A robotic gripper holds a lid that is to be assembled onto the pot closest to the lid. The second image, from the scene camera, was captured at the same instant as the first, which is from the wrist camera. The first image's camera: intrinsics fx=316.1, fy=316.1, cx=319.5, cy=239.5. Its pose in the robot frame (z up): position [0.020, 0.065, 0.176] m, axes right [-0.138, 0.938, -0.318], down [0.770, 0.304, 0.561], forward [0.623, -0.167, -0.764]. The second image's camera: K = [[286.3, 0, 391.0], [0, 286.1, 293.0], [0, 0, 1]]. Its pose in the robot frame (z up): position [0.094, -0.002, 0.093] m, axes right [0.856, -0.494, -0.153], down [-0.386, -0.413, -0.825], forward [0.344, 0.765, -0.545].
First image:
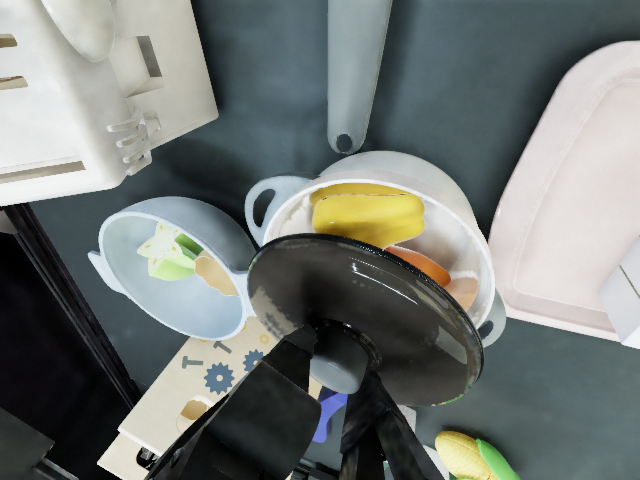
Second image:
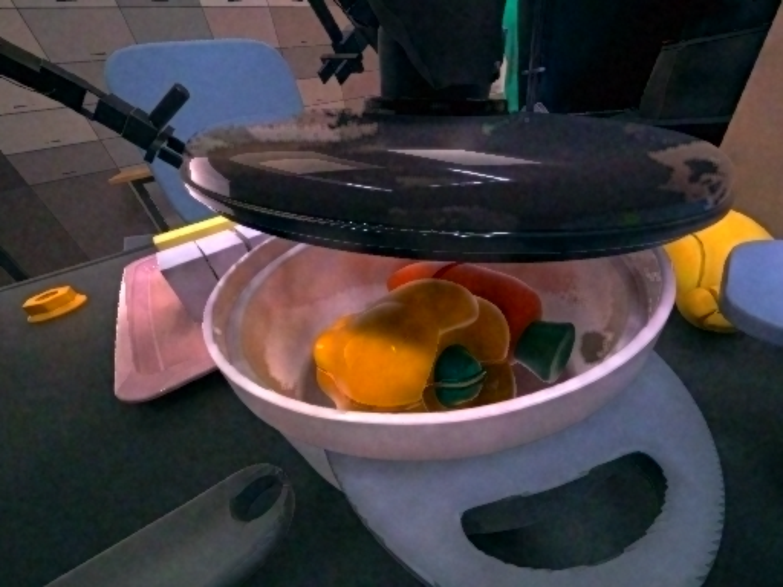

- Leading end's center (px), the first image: [351, 324]
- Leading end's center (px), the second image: [432, 164]
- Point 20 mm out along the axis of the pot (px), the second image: [403, 170]
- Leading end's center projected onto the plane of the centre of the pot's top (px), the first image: [360, 295]

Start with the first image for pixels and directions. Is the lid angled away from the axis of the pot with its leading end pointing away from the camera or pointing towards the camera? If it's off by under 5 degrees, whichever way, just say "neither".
Towards

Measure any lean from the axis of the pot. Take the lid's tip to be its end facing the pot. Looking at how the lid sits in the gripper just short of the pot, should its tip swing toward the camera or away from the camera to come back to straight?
Its tip should swing 7.5° away from the camera.

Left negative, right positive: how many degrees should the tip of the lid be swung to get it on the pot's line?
-6.2°

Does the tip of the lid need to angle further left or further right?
Further left
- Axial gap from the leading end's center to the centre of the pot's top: 19.8 mm
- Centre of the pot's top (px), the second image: [412, 241]
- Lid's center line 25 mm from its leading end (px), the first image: [330, 371]
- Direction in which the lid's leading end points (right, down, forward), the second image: [-0.01, 0.82, 0.57]
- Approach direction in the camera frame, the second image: [0.15, 0.82, 0.54]
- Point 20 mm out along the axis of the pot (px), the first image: [356, 313]

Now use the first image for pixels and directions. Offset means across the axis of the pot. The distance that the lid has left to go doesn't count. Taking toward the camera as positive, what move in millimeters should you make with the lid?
8.6 mm

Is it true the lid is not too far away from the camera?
No
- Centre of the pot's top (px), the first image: [365, 284]
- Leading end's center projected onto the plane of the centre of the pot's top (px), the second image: [437, 233]
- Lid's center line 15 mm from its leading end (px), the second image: [438, 96]

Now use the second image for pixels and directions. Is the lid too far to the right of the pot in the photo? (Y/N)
Y
